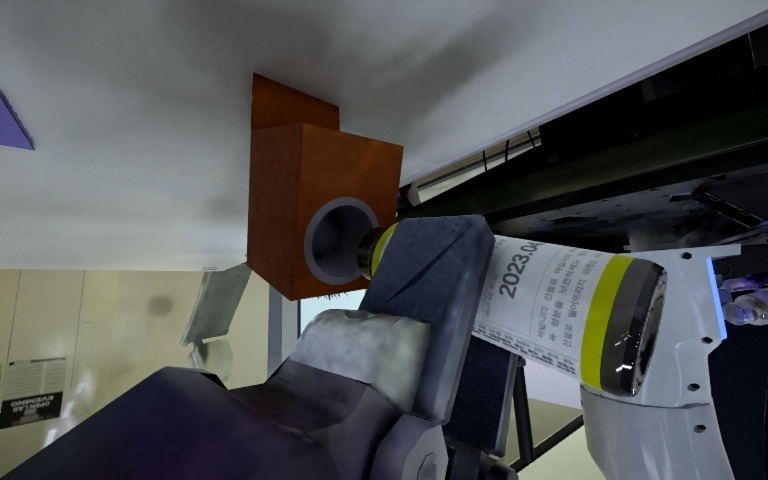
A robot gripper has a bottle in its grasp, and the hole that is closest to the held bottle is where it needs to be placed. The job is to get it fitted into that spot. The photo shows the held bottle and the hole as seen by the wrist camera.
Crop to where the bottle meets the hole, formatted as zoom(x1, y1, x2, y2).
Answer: zoom(210, 10, 680, 480)
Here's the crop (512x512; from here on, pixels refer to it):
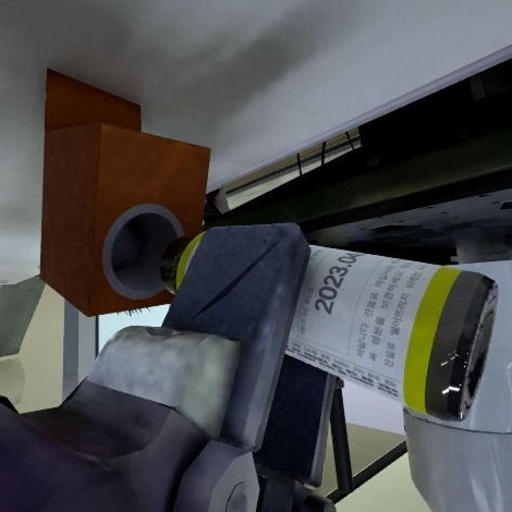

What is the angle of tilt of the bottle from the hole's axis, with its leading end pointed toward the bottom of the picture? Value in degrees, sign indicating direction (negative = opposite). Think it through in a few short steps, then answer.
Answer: Leading end at (184, 265)
50 mm back along its center line: (349, 313)
If it were straight, that would be at (345, 324)
The difference has a component of 12.2 px toward the top of the picture
At about 5.11 px/mm, that's 12.2 / 5.11 = 2.4 mm
Its back end leans asin(2.4 / 50) = 3° that way, so its leading end points toward the bottom of the picture
Final answer: 3

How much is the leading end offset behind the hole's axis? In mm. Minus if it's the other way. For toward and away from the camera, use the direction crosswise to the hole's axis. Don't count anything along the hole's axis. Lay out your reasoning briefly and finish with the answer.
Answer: Leading end at (184, 265), hole at (147, 252)
Gap along the axis ≈ 14.7 mm
Pushed straight in, it lands at (156, 255)
Its miss has a component of 9.6 px away from the viewer
Scale that way ≈ 2.44 px/mm
Offset = 9.6 / 2.44 = 3.9 mm
Final answer: 3.9
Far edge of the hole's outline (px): (175, 263)
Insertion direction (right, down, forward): [-0.64, -0.20, 0.74]
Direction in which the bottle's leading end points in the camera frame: [-0.66, -0.16, 0.73]
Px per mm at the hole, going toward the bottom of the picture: 3.1
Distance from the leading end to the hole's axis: 4.0 mm
